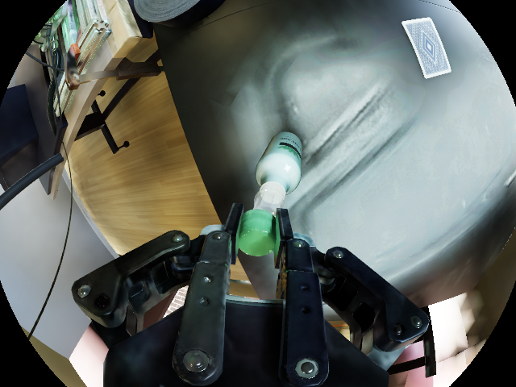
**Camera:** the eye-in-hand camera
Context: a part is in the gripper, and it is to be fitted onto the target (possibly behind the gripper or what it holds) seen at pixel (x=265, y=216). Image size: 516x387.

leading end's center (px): (258, 223)
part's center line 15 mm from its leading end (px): (257, 239)
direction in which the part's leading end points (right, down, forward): [0.04, -0.55, 0.84]
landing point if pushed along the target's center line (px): (261, 212)
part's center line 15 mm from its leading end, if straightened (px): (252, 238)
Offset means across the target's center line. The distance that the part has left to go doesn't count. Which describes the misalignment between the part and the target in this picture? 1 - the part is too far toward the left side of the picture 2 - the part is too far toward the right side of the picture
1
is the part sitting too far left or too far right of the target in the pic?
too far left
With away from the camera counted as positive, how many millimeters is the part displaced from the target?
-2.2 mm
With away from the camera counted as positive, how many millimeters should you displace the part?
2.2 mm
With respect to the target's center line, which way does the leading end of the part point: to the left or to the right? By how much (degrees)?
left, 11°
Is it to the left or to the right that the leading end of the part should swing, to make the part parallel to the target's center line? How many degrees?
right, 11°
